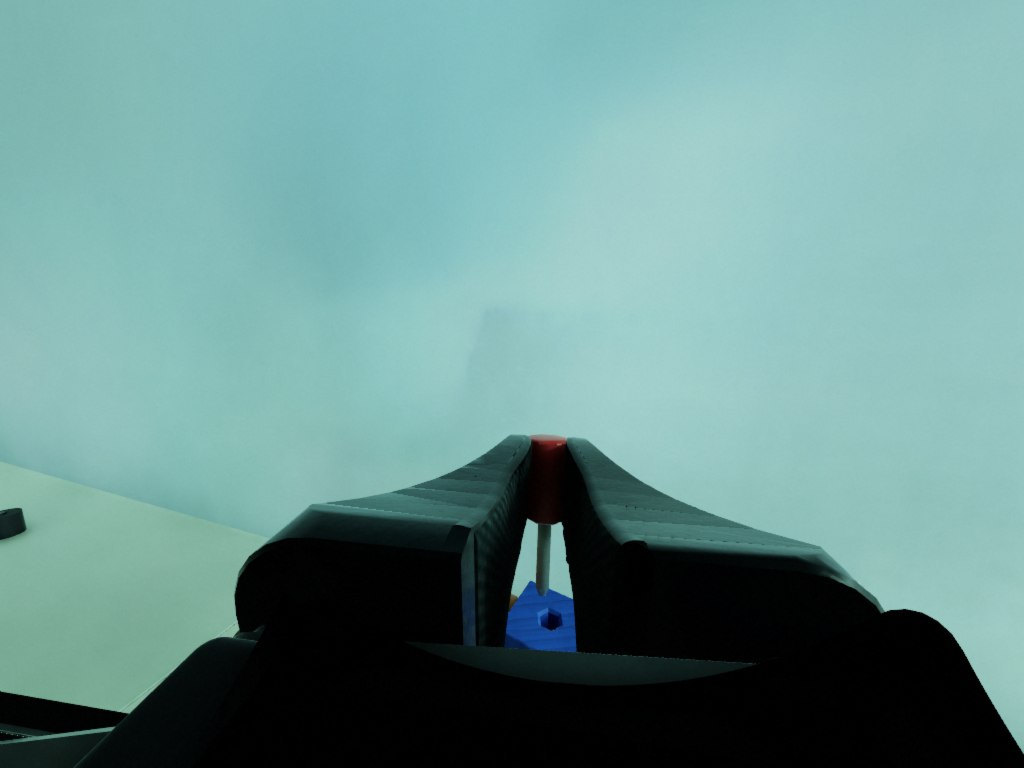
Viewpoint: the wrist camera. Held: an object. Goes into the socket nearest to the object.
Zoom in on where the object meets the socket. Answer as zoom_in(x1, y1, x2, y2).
zoom_in(450, 520, 610, 680)
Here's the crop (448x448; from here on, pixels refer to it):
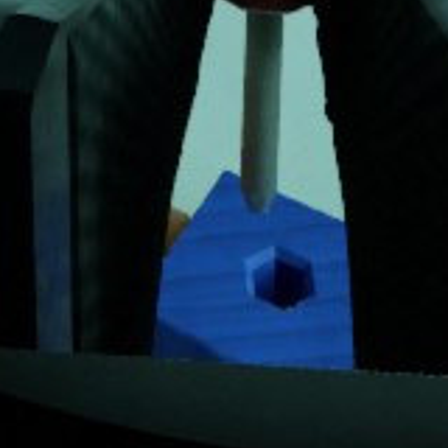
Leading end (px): (257, 209)
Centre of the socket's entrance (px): (280, 277)
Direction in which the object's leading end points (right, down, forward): [-0.04, 1.00, 0.01]
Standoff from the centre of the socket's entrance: 6.4 mm
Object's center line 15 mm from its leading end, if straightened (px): (263, 84)
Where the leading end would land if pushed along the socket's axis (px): (255, 260)

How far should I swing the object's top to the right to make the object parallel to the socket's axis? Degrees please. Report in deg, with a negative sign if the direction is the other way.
1

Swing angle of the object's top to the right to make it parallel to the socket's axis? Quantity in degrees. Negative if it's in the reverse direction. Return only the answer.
1

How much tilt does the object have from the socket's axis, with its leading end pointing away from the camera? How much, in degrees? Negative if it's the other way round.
-9

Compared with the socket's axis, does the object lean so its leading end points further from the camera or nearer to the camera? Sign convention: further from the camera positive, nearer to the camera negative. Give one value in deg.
-9

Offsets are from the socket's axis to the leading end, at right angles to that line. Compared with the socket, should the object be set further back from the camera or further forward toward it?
Further forward

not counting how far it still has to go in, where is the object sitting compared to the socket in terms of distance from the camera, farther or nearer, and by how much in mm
farther, 1.6 mm
